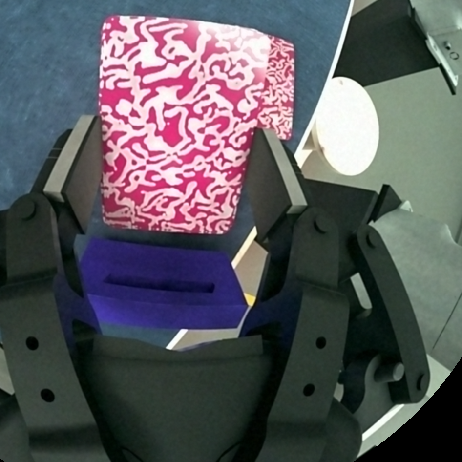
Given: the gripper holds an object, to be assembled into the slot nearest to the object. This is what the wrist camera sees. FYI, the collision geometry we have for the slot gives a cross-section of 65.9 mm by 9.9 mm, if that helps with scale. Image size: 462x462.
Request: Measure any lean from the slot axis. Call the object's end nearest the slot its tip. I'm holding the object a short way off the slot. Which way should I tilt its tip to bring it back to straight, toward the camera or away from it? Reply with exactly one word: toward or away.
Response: toward
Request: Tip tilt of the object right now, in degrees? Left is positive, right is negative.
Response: -3.6°
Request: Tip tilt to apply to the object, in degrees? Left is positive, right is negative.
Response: +3.6°
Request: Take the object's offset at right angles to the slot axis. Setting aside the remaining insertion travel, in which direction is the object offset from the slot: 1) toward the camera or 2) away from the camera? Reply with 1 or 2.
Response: 1
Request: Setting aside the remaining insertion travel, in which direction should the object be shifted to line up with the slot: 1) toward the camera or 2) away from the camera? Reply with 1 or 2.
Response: 2
